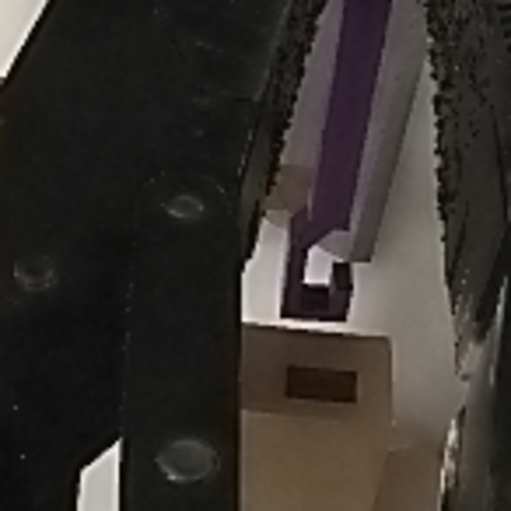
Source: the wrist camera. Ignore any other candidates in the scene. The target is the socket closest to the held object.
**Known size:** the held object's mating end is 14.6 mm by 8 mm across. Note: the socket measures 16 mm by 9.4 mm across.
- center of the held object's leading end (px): (312,308)
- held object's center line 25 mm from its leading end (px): (324,233)
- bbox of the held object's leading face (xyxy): [279, 292, 346, 323]
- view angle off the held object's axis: 39 deg
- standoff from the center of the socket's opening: 14.0 mm
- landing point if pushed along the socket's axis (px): (307,345)
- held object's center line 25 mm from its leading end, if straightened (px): (324,231)
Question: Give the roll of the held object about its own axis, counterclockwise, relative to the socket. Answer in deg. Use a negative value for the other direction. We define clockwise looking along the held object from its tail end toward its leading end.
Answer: 4
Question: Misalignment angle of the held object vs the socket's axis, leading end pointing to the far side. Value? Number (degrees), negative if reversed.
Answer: 1
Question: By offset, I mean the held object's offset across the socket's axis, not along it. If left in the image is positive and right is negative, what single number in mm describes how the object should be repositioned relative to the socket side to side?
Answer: -4.5 mm
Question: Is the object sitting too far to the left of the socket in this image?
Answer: Yes
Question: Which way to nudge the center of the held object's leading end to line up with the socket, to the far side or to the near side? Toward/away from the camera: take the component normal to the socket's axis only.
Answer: near side
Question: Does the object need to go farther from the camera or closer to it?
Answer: Closer to the camera, by 10.6 mm.
